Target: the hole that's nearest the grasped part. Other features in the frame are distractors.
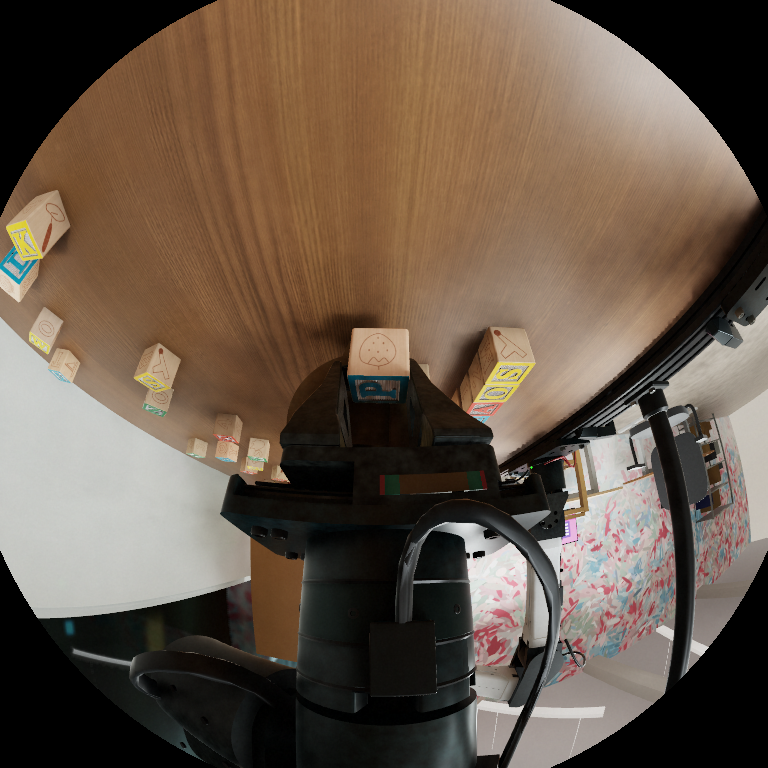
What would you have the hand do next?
Shift the grasped part 1.4 cm to the left and 1.8 cm nearer to the camera. Then guide it straight in.
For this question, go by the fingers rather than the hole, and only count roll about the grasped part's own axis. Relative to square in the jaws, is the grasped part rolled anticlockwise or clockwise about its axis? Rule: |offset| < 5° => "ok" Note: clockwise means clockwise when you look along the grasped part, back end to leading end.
ok
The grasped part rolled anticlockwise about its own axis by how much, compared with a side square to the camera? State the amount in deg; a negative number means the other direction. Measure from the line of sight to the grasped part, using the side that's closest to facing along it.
-3
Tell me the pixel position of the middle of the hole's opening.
(360, 416)
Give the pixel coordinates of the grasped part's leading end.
(380, 380)
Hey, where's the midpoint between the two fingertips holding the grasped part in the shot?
(379, 365)
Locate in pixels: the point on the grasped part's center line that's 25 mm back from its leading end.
(379, 355)
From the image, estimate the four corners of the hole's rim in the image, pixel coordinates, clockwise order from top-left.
(334, 390), (390, 390), (389, 444), (329, 443)
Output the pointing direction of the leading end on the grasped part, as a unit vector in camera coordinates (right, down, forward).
[0.01, 0.50, 0.87]
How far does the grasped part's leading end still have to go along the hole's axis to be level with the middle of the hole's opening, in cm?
0.7 cm
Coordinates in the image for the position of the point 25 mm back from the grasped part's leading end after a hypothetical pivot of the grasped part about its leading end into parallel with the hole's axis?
(379, 356)
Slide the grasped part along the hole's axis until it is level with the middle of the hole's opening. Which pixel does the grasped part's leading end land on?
(380, 386)
